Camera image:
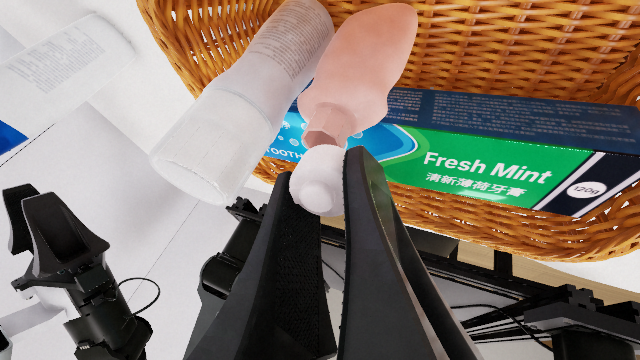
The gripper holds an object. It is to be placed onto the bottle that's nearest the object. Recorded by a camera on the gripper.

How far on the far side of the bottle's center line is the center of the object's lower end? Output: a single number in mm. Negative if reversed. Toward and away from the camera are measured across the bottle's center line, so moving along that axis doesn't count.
-6.1
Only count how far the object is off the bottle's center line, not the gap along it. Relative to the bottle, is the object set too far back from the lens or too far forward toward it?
Too far forward toward the lens, 6.1 mm.
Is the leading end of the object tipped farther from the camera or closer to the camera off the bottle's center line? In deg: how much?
farther, 20 degrees
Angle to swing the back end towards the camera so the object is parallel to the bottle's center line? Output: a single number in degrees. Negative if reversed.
-20
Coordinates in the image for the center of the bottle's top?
(321, 143)
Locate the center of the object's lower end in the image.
(330, 170)
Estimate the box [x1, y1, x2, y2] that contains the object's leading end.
[301, 143, 361, 194]
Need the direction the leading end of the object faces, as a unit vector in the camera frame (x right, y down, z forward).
[0.27, -0.60, 0.75]
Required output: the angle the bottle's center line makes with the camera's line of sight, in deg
54 degrees
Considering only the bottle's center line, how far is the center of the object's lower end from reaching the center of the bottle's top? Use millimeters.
14.9 mm
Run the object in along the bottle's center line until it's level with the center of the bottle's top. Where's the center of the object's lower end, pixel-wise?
(342, 143)
